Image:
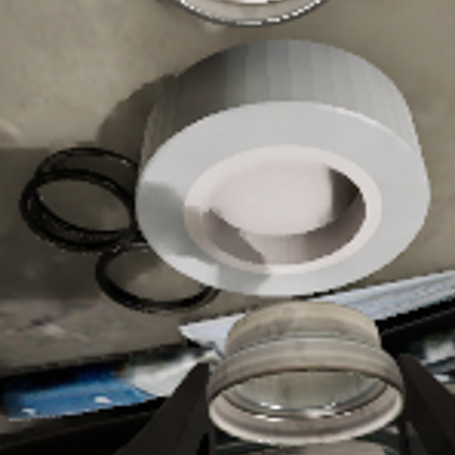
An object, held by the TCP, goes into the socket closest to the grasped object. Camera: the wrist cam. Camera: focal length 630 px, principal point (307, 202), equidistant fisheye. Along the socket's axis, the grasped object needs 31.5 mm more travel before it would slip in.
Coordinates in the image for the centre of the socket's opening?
(283, 217)
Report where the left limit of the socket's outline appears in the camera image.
(200, 222)
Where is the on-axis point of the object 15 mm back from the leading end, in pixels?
(305, 401)
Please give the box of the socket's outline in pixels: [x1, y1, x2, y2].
[199, 158, 365, 265]
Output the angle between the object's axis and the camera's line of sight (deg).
61°
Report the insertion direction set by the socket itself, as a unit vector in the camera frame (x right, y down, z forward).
[-0.06, -0.75, 0.65]
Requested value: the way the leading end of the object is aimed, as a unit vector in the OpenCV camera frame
[-0.05, -0.75, 0.66]
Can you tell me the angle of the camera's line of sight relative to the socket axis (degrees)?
50°
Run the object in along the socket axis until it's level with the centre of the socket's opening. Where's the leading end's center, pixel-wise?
(294, 229)
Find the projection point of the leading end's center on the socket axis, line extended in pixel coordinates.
(289, 330)
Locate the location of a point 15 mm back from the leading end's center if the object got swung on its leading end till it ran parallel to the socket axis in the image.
(306, 402)
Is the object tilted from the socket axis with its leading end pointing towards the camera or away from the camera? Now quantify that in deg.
away, 1°
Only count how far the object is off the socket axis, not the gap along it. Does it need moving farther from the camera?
No.
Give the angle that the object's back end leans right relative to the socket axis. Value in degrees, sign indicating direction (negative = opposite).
-1
